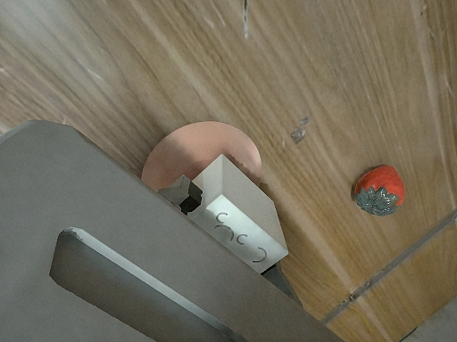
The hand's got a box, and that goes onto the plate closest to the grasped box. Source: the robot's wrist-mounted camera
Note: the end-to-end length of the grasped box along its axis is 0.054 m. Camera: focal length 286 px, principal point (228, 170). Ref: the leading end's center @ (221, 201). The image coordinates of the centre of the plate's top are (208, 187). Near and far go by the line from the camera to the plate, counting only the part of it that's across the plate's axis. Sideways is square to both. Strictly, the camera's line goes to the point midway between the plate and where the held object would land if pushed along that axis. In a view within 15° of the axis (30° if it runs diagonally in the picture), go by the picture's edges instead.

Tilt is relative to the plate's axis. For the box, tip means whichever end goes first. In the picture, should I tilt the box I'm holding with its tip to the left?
Yes

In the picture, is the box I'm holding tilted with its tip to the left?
No

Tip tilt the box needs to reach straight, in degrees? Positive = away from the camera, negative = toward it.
-9°

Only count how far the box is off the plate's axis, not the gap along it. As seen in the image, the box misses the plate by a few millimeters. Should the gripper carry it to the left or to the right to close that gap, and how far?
To the left, 2.8 mm

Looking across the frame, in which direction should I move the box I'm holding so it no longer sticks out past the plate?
To the left.
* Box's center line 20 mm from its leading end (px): (221, 217)
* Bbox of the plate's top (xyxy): [172, 153, 242, 218]
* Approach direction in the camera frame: [-0.33, -0.42, 0.84]
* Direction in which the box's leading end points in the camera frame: [-0.02, -0.43, 0.90]
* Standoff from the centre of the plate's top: 23.0 mm
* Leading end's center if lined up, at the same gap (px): (217, 202)
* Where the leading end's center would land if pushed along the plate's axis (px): (212, 186)
